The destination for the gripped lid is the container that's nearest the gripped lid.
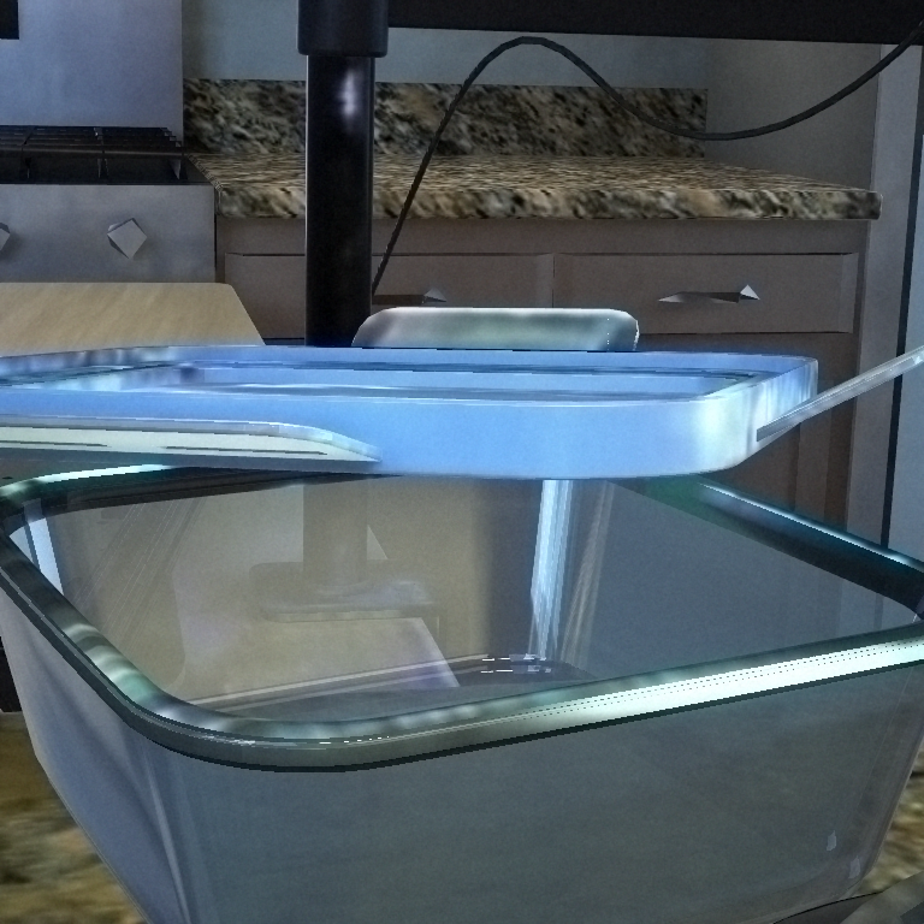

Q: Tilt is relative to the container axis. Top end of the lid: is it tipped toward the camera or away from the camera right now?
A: away
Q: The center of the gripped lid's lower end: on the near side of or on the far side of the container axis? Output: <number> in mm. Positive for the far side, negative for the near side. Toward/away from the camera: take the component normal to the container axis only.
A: 17
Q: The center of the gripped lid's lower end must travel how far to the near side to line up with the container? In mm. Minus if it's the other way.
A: 17
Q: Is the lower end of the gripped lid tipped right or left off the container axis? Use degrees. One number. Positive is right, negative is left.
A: 1
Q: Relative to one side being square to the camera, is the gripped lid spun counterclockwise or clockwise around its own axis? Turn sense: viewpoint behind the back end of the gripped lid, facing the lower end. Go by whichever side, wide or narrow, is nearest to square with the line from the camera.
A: clockwise
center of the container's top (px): (439, 539)
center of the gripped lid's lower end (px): (353, 422)
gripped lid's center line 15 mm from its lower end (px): (353, 348)
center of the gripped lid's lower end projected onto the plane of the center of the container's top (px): (352, 514)
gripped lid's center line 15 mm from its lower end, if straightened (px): (354, 349)
